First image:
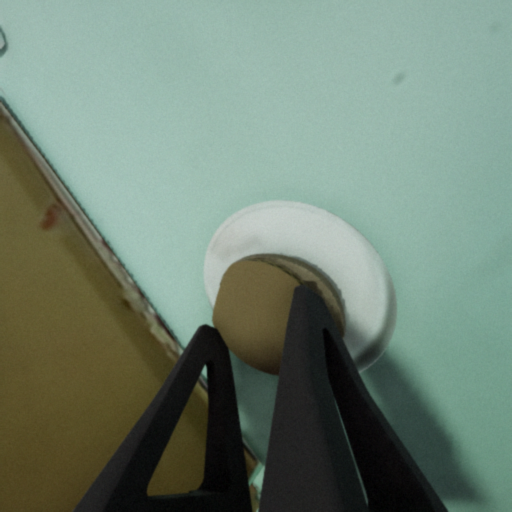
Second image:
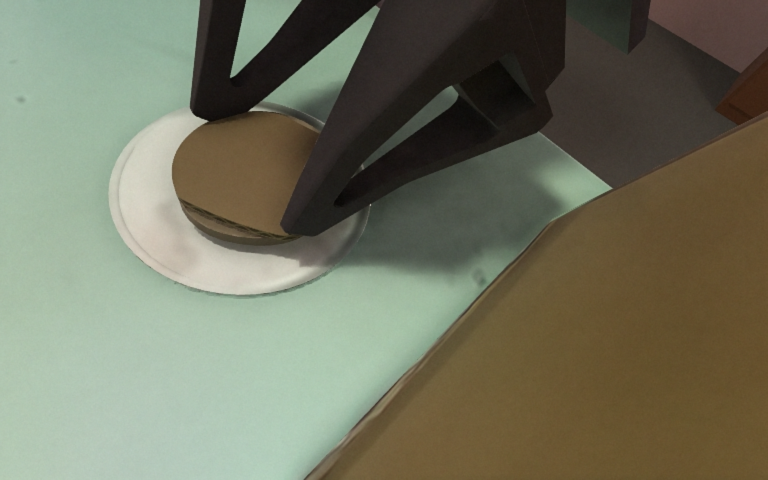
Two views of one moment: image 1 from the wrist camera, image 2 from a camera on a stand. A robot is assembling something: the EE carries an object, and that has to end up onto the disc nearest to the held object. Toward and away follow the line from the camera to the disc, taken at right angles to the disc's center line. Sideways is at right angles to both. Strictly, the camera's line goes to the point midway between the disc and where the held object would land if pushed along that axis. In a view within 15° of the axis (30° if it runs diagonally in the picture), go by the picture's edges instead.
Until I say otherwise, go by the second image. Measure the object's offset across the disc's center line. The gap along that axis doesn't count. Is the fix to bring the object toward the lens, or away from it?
Away from the lens, 5 mm.
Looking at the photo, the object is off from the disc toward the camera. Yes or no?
Yes
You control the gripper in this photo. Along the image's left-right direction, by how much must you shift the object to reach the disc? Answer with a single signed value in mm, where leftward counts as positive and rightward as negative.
+1 mm
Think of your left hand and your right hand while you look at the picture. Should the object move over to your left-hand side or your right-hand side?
It should move over to the left-hand side.
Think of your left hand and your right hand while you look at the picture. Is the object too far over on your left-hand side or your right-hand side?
It's too far over on the right-hand side.
